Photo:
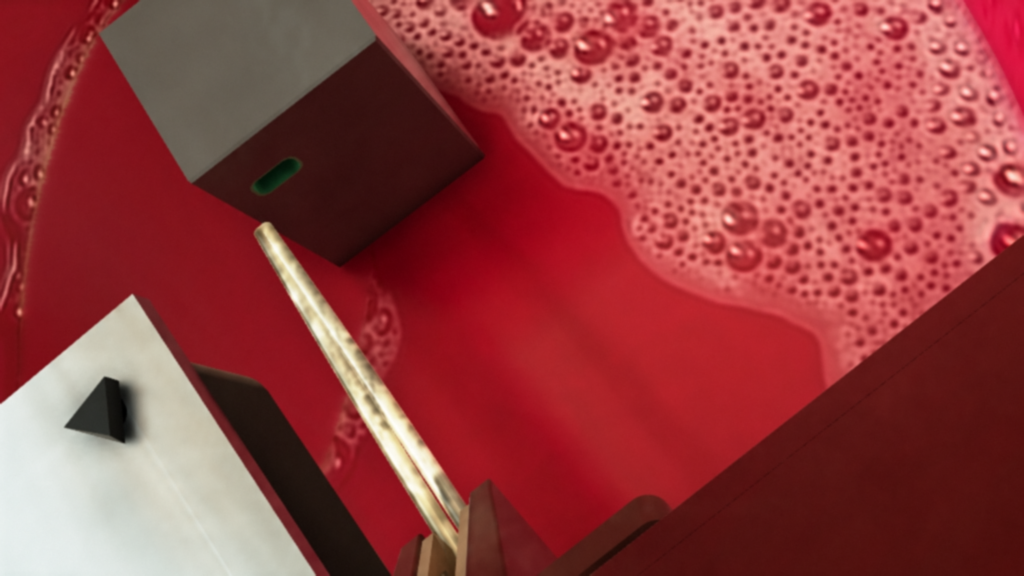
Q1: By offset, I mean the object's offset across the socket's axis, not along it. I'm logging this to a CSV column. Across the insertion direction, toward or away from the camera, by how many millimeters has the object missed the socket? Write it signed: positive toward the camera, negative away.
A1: 3.1
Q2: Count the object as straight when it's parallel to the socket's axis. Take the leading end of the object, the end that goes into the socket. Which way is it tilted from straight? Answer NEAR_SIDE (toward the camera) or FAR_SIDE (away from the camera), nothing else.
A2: FAR_SIDE
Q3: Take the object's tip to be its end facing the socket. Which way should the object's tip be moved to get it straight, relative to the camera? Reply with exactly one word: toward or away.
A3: toward
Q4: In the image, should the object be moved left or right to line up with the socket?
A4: Right
